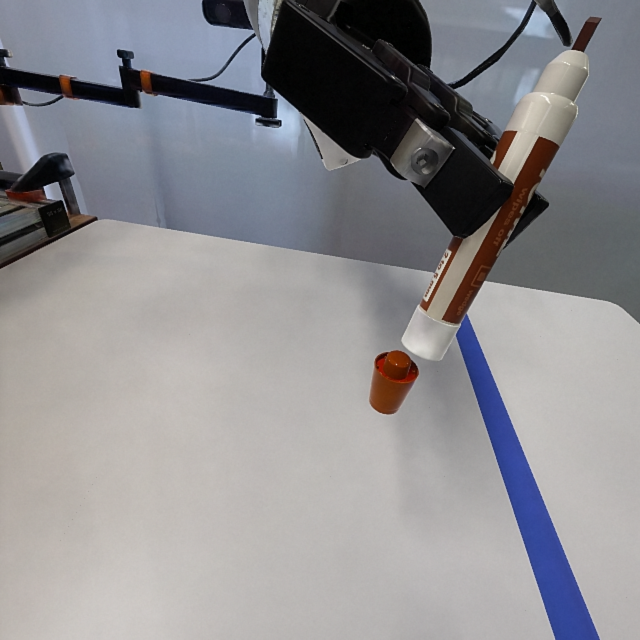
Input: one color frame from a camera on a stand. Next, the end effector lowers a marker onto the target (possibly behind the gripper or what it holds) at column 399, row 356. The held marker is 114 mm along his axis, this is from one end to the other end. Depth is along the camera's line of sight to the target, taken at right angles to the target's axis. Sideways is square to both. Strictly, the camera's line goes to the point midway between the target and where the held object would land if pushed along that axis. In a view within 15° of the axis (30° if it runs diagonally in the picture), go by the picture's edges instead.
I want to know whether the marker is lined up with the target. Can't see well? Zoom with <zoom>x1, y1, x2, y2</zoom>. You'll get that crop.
<zoom>360, 230, 500, 370</zoom>
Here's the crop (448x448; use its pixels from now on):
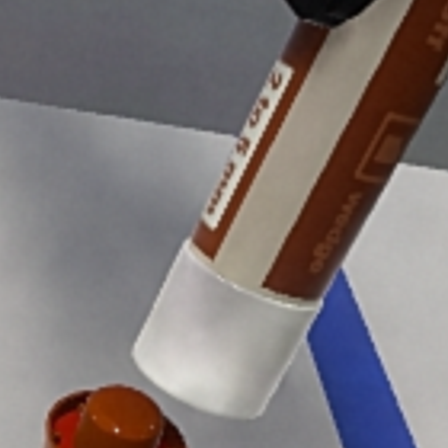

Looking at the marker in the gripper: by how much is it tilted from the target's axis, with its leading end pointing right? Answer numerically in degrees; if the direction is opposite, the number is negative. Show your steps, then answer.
Leading end at (196, 379)
30 mm back along its center line: (304, 172)
If it were straight, that would be at (273, 181)
The difference has a component of 28.8 px right
At about 9.01 px/mm, that's 28.8 / 9.01 = 3.2 mm
Its top leans asin(3.2 / 30) = 6° that way, so its leading end points left
Answer: -6

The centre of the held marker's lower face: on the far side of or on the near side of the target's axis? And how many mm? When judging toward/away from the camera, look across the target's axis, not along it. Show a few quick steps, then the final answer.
Leading end at (196, 379), target at (127, 406)
Gap along the axis ≈ 2.7 mm
Pushed straight on, it lands at (190, 395)
Its miss has a component of 31.9 px to the far side
Scale that way ≈ 4.67 px/mm
Offset = 31.9 / 4.67 = 6.8 mm
Answer: Far side, 6.8 mm

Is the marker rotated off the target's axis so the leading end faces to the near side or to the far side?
Near side

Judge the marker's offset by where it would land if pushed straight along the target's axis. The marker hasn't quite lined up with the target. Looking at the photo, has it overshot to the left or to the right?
It has overshot to the right.
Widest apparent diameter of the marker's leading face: 144 px
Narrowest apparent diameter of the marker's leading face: 52 px
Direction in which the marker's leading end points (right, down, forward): [-0.31, 0.86, 0.41]
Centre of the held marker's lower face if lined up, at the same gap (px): (133, 390)
